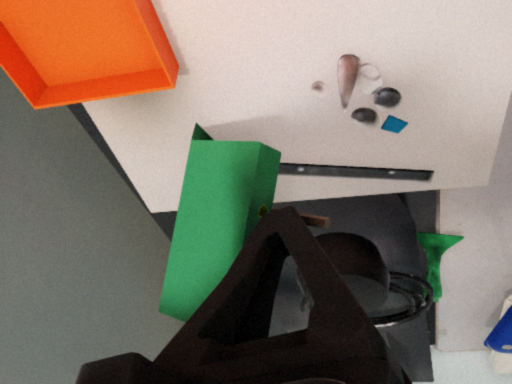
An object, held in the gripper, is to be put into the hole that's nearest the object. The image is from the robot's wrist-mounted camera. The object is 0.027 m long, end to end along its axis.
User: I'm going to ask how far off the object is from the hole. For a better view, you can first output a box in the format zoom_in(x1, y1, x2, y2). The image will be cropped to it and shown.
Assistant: zoom_in(220, 150, 360, 290)
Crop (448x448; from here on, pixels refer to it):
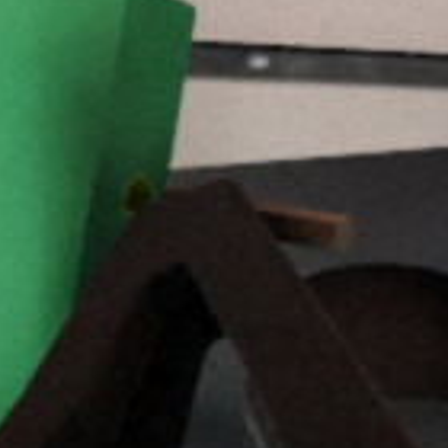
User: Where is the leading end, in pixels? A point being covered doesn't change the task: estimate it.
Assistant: [169, 204]
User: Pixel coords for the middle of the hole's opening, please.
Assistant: [138, 197]
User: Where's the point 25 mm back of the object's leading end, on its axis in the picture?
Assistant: [331, 232]
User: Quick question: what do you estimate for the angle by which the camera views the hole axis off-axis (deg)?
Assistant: 56°
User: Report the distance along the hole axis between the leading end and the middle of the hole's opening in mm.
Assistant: 7.8 mm
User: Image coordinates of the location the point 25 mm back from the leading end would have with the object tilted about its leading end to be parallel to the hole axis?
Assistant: [345, 229]
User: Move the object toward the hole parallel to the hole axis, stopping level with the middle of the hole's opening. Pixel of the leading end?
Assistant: [121, 196]
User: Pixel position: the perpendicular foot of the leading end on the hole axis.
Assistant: [186, 204]
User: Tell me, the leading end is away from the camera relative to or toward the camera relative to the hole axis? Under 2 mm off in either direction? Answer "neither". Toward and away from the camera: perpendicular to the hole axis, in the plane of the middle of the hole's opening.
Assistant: Toward
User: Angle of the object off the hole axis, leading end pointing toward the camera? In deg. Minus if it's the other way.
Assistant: -7
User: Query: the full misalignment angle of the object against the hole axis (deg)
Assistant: 7°
